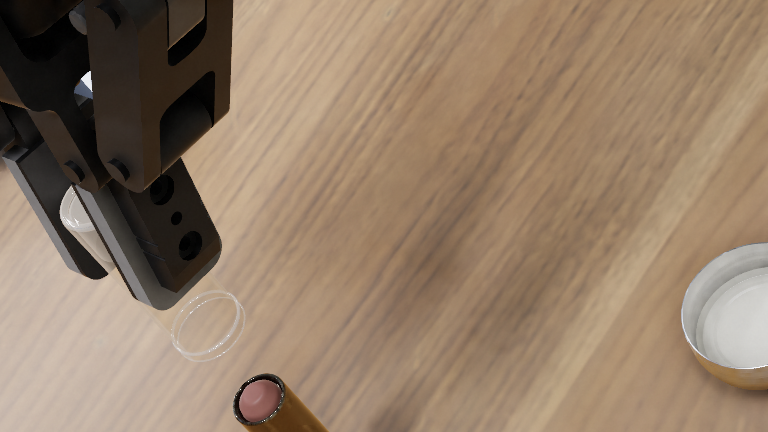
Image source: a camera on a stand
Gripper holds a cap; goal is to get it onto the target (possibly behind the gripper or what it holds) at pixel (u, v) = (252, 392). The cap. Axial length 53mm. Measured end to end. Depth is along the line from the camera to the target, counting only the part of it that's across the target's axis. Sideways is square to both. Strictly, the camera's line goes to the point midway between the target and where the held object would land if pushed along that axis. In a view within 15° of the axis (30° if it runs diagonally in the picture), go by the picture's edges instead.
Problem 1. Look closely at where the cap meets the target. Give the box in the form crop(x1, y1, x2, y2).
crop(150, 242, 340, 432)
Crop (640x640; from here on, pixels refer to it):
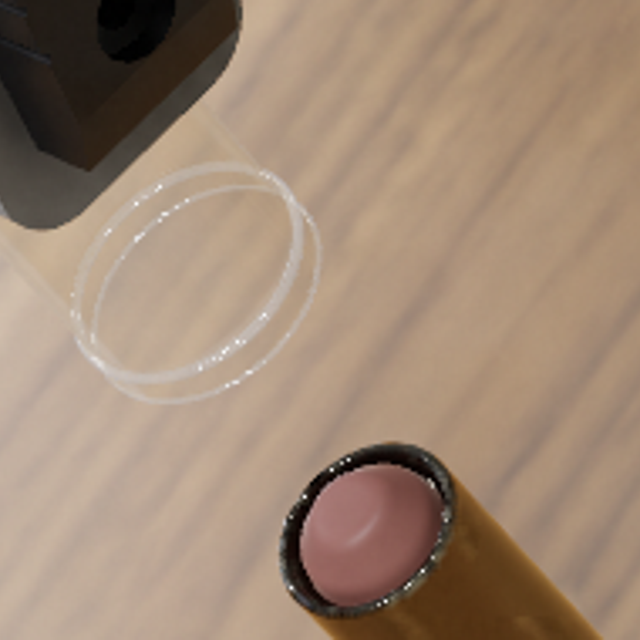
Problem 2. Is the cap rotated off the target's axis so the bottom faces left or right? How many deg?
1° left
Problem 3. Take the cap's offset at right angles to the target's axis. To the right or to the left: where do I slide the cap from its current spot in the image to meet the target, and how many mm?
To the left, 3 mm
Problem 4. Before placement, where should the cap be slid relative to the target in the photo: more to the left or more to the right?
It should be slid more to the left.
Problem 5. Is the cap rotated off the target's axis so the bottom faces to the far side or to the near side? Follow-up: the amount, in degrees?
0°
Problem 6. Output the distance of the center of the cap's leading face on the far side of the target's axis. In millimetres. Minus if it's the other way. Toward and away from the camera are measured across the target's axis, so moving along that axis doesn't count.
-6
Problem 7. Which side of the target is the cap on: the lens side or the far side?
the lens side
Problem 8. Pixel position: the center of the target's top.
(346,507)
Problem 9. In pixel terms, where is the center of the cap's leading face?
(207,294)
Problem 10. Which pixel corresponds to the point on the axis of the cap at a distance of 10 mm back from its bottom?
(137,216)
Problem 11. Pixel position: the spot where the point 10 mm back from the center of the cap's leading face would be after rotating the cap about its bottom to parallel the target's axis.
(136,218)
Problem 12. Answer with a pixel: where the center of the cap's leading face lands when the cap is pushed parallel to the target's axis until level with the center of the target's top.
(419,521)
